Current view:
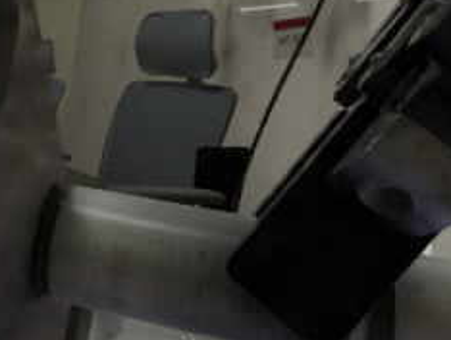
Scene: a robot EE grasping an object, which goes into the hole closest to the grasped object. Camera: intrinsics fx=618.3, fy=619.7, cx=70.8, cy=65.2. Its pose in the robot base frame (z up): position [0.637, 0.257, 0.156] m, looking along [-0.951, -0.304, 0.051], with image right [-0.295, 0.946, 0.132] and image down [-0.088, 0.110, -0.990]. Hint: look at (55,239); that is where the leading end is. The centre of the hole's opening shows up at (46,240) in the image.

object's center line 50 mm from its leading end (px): (301,290)
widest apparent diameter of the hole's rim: 121 px
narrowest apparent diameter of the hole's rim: 24 px
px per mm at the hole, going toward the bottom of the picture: 4.8
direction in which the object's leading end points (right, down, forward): [-0.94, -0.11, 0.32]
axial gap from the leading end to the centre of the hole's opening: 1.8 mm
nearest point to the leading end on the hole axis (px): (55,242)
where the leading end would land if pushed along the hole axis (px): (47,237)
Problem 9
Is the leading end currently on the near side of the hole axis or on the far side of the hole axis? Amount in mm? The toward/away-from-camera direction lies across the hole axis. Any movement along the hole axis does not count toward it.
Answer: 0.0 mm
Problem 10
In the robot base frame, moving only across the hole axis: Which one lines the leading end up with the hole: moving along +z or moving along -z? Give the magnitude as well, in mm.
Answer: -z, 0.6 mm
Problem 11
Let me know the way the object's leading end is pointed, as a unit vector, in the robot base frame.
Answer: [-0.01, -1.00, 0.00]
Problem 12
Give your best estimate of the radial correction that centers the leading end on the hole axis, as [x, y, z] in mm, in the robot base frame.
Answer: [0.2, 0.0, -0.6]
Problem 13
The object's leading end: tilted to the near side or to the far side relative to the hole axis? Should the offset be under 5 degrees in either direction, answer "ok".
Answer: far side
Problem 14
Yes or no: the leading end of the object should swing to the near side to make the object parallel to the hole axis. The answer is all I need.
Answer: yes
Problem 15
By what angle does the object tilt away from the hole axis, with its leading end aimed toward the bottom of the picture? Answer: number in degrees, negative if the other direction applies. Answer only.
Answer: -1
